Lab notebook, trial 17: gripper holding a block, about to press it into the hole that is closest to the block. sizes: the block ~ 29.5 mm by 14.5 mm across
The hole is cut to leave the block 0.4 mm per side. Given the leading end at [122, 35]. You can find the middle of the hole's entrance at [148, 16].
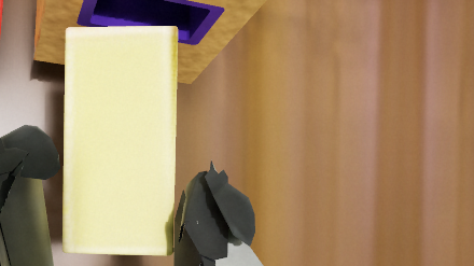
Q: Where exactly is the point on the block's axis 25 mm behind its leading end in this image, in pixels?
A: [120, 127]
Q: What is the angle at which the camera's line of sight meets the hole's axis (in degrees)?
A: 56
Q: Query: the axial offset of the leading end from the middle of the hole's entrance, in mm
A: 6
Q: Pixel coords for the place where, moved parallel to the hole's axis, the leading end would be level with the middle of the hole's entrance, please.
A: [123, 16]
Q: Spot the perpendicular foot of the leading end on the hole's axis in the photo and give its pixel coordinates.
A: [148, 36]
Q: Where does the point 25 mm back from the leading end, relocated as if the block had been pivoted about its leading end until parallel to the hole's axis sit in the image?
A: [120, 121]
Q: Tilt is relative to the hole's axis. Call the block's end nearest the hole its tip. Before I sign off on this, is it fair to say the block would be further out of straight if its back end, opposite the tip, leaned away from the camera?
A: Yes
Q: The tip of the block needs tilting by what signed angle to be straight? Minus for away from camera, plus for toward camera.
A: -11°
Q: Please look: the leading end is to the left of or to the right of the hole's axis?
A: Left
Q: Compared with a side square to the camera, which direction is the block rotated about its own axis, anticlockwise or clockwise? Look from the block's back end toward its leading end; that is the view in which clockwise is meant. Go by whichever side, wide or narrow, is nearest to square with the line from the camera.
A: Anticlockwise
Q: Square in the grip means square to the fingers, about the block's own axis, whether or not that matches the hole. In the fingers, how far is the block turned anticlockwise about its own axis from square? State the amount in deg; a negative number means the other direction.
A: 3
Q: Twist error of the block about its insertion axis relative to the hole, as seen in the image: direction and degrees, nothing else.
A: counterclockwise 19°
